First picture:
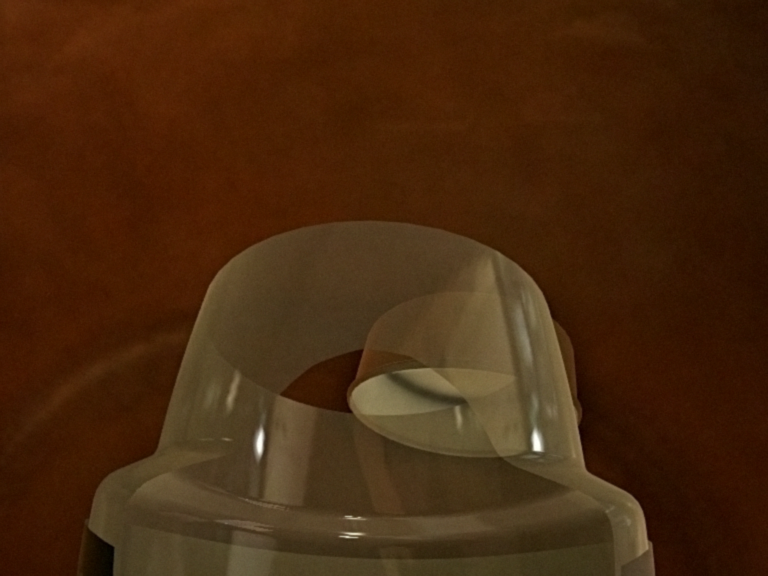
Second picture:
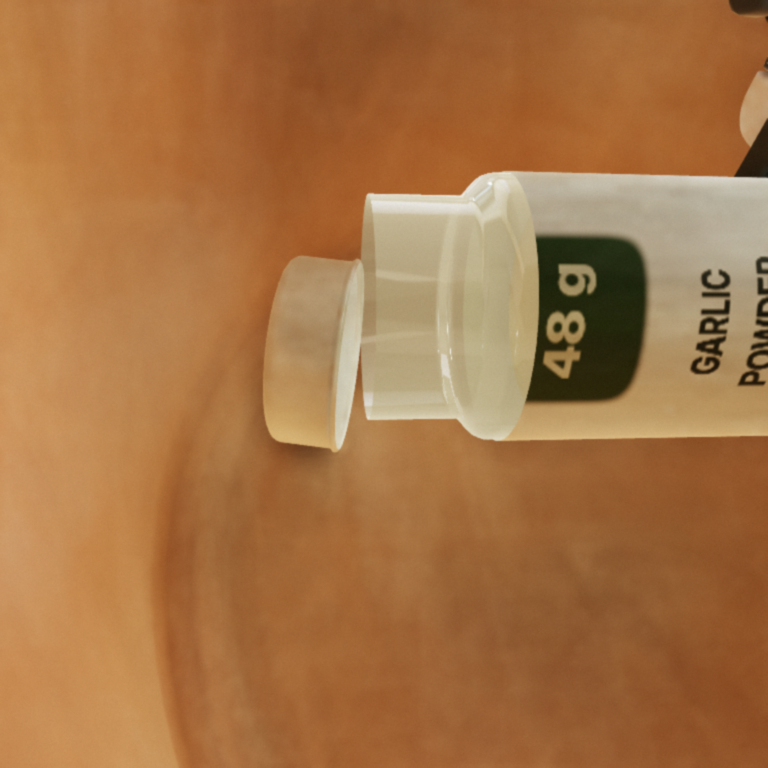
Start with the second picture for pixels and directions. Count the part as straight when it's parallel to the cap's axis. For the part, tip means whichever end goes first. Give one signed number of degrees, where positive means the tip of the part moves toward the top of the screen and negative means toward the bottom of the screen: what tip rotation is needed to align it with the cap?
7

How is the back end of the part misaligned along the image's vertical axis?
Tilted up

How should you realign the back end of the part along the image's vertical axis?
Tilt it down

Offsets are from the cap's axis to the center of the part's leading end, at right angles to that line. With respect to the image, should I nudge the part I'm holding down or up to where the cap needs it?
down

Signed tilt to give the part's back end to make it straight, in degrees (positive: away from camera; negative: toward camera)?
-8°

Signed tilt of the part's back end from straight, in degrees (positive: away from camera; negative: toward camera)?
+8°

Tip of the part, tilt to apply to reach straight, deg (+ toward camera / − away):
-8°

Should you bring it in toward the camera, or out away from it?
Out away from it

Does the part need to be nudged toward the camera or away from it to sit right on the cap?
Away from it

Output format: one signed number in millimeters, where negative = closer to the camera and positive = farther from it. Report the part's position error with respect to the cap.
-28.5
